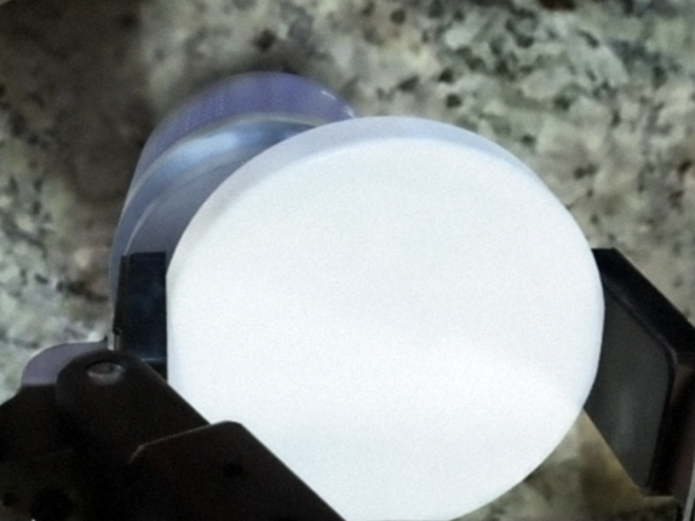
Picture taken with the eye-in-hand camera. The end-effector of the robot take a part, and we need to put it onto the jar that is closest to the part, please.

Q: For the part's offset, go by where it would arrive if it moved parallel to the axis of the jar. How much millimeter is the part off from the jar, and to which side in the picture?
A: 15.3 mm to the right

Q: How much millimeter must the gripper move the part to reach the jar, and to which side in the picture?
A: 15.3 mm to the left

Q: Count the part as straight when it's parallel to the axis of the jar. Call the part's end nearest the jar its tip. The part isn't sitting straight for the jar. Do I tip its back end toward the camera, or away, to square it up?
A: Toward

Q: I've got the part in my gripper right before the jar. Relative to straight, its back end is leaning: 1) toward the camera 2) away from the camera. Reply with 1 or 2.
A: 2

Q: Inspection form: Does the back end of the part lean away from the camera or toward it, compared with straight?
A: The back end leans 3° away from the camera.

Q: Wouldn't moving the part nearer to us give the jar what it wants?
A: No

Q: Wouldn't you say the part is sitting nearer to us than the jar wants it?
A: Yes
